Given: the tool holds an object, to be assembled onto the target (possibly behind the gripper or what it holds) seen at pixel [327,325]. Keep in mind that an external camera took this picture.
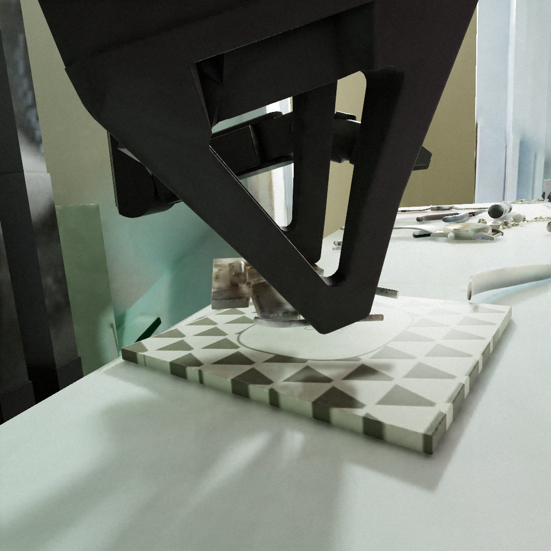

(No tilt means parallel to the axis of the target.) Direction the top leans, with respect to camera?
Toward the camera.
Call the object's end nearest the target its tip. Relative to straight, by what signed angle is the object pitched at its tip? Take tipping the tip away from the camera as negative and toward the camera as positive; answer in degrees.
-13°
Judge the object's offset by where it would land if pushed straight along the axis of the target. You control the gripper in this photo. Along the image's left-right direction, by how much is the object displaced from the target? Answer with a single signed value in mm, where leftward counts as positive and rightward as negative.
+13 mm
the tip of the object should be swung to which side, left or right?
right
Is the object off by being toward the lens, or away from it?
Toward the lens, 3 mm.
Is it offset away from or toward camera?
Toward
